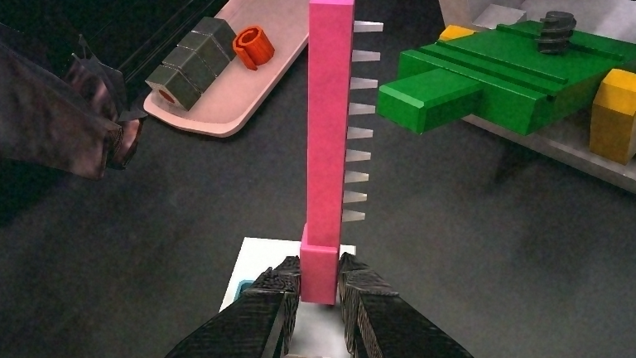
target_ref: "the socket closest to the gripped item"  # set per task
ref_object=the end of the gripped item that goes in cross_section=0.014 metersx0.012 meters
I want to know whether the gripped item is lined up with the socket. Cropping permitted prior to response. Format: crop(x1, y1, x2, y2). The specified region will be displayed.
crop(200, 58, 500, 358)
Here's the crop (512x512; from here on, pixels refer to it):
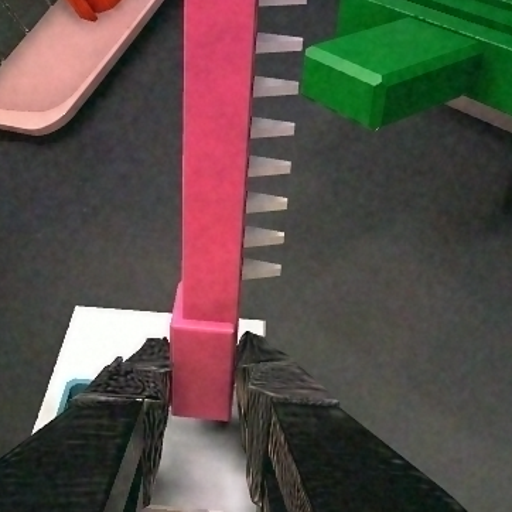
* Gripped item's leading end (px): [203, 395]
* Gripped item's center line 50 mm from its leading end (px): [210, 181]
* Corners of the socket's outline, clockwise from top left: [72, 382], [141, 388], [128, 453], [52, 446]
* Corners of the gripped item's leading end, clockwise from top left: [178, 367], [235, 373], [230, 425], [169, 419]
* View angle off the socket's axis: 41°
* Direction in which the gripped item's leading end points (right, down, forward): [-0.02, 0.84, 0.54]
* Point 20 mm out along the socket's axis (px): [93, 348]
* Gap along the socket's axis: 11.6 mm
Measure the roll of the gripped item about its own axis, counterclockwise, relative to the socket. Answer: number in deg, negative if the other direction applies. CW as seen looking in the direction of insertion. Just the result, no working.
-1
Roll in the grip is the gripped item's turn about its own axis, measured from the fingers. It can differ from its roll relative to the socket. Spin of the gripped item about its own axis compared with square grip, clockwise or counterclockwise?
Clockwise
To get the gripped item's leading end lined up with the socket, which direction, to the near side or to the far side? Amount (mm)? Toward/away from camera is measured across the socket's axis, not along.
Far side, 5.9 mm
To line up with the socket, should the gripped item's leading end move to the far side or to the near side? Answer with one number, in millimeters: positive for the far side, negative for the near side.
5.9
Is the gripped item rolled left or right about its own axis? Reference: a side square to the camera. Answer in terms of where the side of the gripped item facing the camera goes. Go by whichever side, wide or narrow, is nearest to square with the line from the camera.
Left
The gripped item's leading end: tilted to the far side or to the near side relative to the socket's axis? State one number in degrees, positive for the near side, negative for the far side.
1
